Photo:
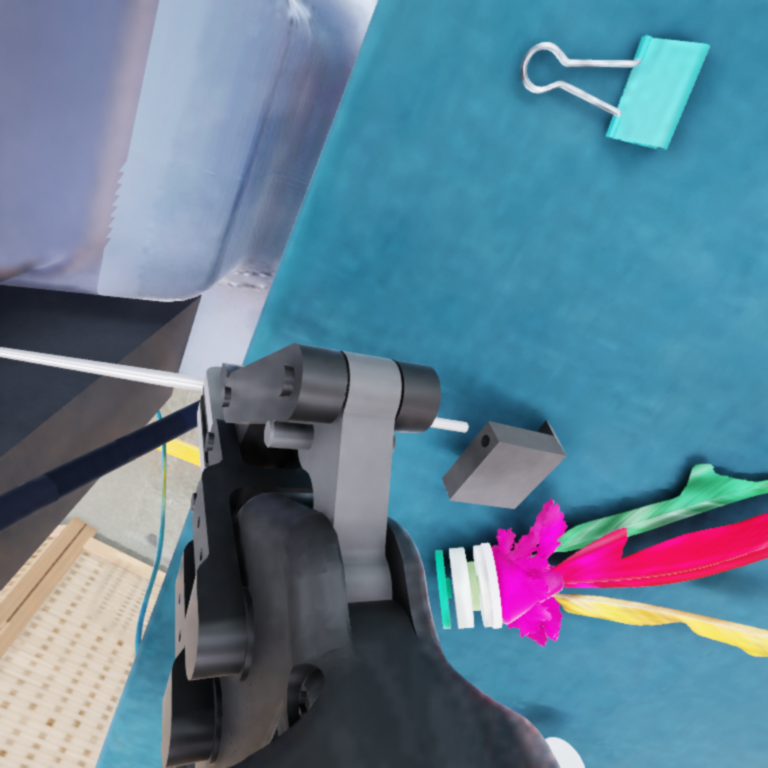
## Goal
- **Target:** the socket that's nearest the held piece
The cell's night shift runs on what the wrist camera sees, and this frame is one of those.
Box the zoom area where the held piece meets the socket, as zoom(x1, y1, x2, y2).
zoom(410, 380, 510, 480)
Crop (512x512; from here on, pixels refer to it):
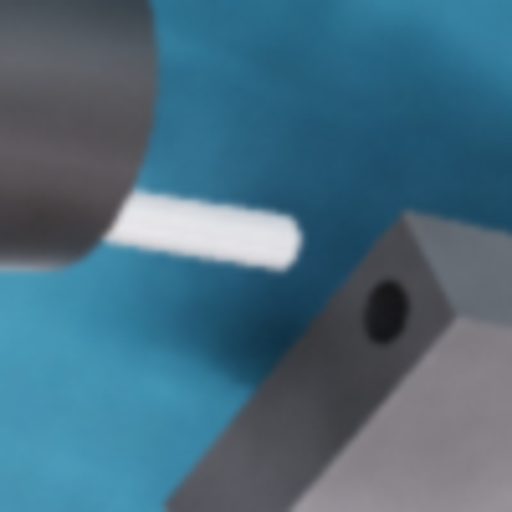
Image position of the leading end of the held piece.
(288, 243)
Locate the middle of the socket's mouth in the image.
(386, 312)
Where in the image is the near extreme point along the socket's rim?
(407, 316)
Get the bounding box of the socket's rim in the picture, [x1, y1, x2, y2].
[364, 280, 407, 344]
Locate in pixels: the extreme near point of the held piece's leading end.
(303, 246)
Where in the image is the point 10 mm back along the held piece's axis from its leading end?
(185, 226)
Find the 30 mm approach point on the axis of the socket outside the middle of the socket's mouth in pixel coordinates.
(81, 250)
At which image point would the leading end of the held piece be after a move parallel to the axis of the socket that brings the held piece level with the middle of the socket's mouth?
(344, 255)
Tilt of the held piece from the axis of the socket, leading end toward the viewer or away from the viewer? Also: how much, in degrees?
toward, 4 degrees
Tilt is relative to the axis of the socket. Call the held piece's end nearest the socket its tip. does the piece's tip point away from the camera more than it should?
no
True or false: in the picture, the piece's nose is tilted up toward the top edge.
True
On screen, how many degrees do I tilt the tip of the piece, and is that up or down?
2°, down
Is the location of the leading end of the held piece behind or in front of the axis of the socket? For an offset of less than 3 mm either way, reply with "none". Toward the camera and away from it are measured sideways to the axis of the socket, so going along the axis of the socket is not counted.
behind
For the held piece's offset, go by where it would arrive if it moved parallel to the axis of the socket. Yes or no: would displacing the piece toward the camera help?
Yes
